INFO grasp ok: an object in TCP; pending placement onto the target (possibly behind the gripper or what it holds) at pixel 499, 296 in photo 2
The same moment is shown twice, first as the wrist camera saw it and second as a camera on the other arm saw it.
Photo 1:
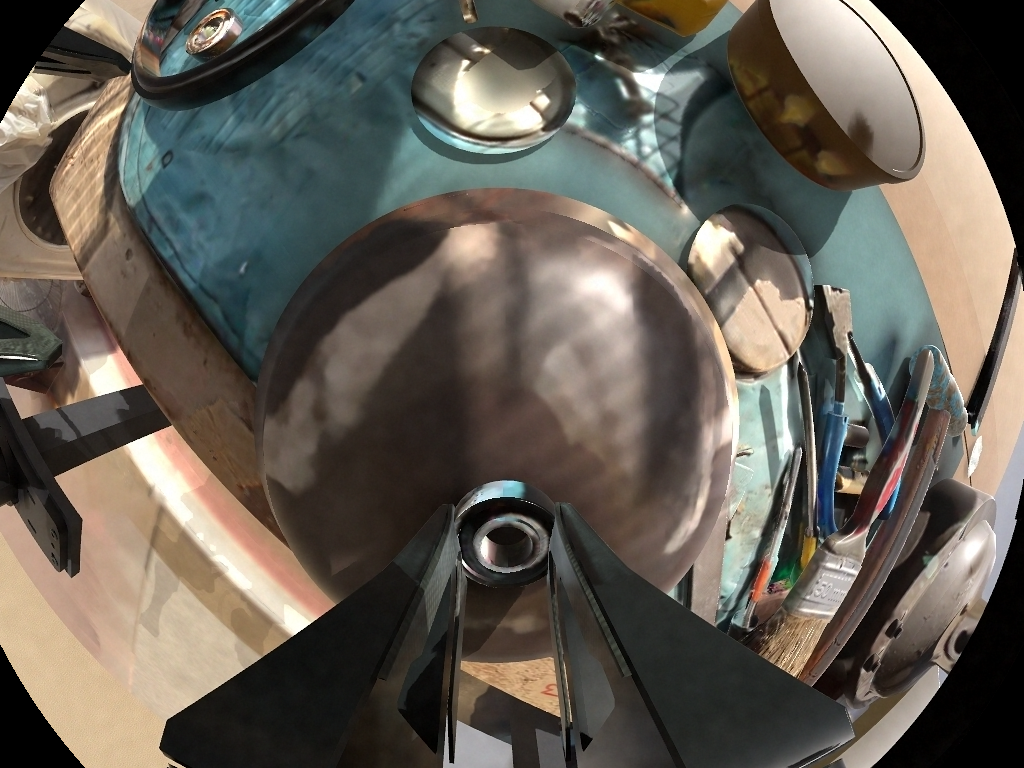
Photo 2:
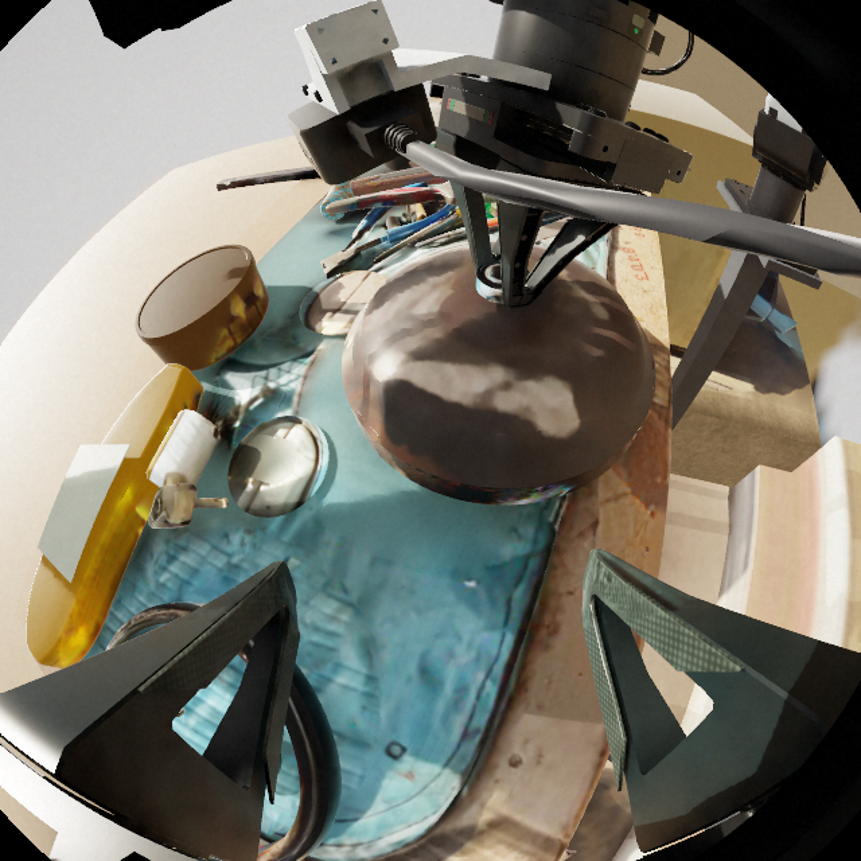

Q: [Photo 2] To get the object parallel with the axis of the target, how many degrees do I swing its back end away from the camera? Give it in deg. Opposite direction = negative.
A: -1
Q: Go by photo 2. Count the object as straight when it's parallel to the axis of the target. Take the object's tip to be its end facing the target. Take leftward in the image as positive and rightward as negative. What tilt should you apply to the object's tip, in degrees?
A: -4°
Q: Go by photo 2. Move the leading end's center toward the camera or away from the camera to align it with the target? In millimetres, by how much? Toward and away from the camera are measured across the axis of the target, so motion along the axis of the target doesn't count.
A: 0.2 mm toward
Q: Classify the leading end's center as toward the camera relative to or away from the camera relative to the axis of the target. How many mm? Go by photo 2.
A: 0.2 mm away
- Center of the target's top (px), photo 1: (507, 511)
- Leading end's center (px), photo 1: (506, 526)
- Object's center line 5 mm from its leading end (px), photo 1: (506, 537)
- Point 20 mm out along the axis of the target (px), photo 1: (510, 552)
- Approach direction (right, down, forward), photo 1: [-0.05, -0.17, 0.98]
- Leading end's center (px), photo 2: (502, 287)
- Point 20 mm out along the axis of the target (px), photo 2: (500, 266)
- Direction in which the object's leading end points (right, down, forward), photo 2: [0.05, 0.53, 0.85]
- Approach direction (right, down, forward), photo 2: [0.11, 0.52, 0.85]
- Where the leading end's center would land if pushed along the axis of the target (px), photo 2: (502, 296)
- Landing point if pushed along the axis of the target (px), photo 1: (505, 515)
